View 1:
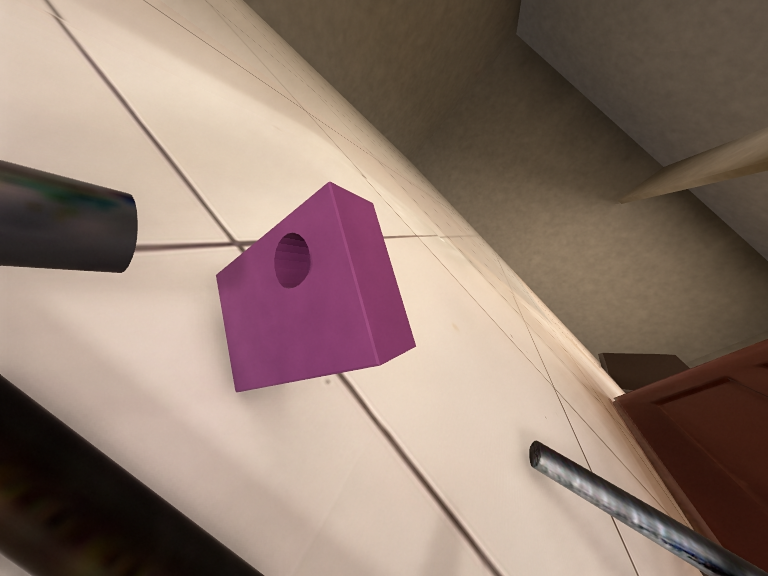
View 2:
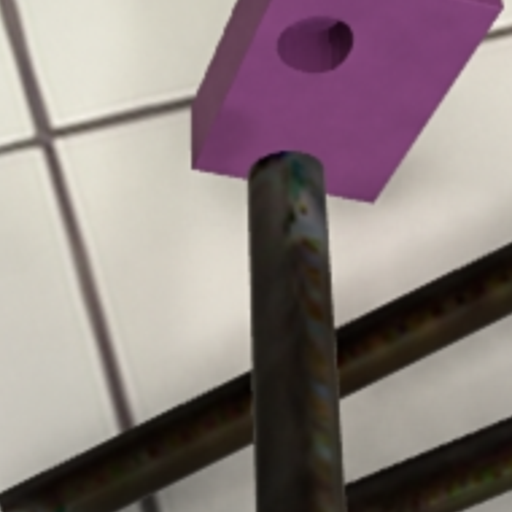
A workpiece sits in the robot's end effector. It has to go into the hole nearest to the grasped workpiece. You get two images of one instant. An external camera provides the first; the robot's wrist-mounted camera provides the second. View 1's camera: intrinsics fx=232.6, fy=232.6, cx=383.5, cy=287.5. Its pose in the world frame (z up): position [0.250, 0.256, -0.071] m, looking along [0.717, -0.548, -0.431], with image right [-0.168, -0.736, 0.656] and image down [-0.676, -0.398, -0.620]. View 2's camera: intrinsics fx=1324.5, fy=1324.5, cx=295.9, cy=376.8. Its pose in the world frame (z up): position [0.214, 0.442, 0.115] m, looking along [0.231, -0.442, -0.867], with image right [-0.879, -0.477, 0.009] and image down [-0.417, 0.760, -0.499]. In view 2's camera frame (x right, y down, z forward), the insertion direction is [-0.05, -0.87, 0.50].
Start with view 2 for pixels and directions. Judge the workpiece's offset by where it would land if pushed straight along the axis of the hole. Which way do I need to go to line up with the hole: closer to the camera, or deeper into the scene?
Closer to the camera.
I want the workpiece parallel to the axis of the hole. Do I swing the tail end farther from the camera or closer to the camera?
Farther
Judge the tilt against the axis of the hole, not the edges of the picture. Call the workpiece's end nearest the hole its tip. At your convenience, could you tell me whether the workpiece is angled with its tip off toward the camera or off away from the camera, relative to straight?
Away
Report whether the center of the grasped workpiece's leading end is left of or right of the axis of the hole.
Left
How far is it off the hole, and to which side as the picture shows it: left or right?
9 mm to the left
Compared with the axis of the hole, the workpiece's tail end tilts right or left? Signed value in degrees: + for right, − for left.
-1
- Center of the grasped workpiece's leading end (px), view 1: (125, 234)
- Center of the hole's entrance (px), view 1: (291, 261)
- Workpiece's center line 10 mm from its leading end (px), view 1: (46, 221)
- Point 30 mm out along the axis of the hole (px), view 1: (171, 250)
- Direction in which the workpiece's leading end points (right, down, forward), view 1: [0.51, 0.03, 0.86]
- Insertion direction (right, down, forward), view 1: [0.54, -0.01, 0.84]
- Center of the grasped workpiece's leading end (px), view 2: (287, 177)
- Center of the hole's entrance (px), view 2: (316, 45)
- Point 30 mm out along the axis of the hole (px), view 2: (324, 143)
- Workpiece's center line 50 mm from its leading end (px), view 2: (295, 359)
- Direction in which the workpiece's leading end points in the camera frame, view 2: [-0.04, -0.84, 0.55]
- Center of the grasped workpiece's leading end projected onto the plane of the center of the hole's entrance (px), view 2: (280, 61)
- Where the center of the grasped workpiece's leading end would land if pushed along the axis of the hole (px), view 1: (274, 252)
